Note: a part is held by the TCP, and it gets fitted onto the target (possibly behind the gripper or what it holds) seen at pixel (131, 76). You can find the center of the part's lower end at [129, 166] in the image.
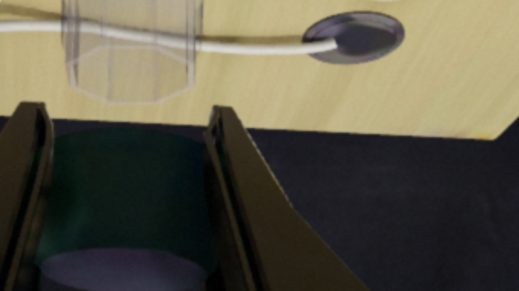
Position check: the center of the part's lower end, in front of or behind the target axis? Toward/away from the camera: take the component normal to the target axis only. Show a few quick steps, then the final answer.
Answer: Leading end at [129, 166], target at [131, 76]
Gap along the axis ≈ 18.8 mm
Pushed straight on, it lands at [131, 69]
Its miss has a component of 7.6 px toward the viewer
Scale that way ≈ 2.58 px/mm
Offset = 7.6 / 2.58 = 2.9 mm
=> In front
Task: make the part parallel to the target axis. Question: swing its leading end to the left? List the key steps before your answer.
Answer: Leading end at [129, 166]
10 mm back along its center line: [126, 222]
If it were straight, that would be at [128, 222]
The difference has a component of 2.1 px to the left
At about 6.04 px/mm, that's 2.1 / 6.04 = 0.3 mm
Its tail end leans asin(0.3 / 10) = 2° that way, so its leading end points to the right
=> Yes
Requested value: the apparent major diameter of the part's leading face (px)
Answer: 188 px
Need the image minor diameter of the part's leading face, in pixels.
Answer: 71 px
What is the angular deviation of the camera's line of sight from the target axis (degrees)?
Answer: 62°
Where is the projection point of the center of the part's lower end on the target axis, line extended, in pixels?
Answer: [129, 172]
